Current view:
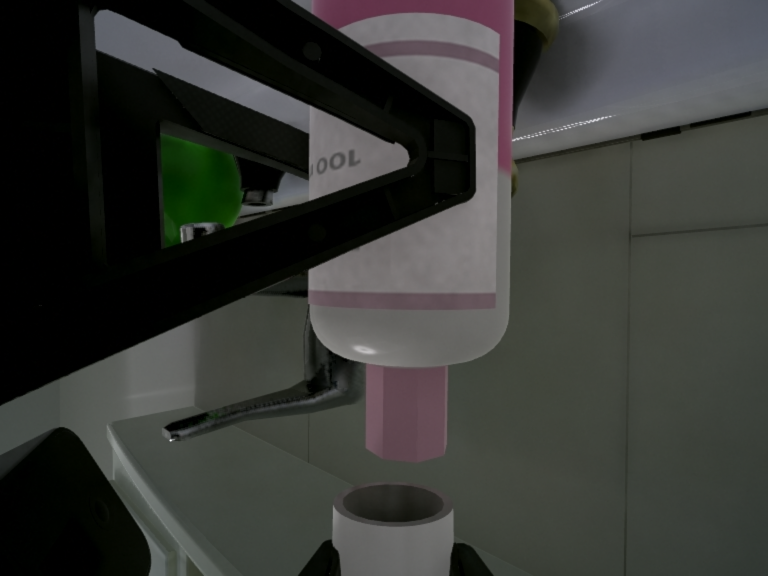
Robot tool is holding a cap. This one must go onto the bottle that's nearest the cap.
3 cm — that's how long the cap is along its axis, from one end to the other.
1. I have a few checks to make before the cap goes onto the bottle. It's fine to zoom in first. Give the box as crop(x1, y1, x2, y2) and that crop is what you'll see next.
crop(230, 336, 470, 576)
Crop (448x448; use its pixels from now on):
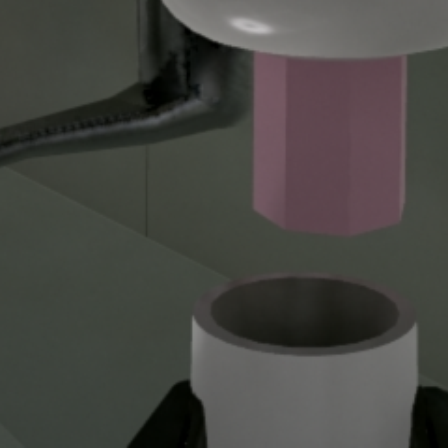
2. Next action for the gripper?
Swing the cap's back end 7 degrees away from the camera, pivoting on its leading end. Move the cap 2.9 mm right and 11.8 mm away from the camera. Then push it straight on.
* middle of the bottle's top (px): [330, 205]
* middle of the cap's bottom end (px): [304, 308]
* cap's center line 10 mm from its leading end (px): [303, 408]
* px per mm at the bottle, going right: 8.3
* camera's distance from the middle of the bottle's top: 10.5 cm
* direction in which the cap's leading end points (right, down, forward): [0.01, -0.99, 0.11]
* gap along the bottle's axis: 6.7 mm
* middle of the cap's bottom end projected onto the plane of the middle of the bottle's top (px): [304, 246]
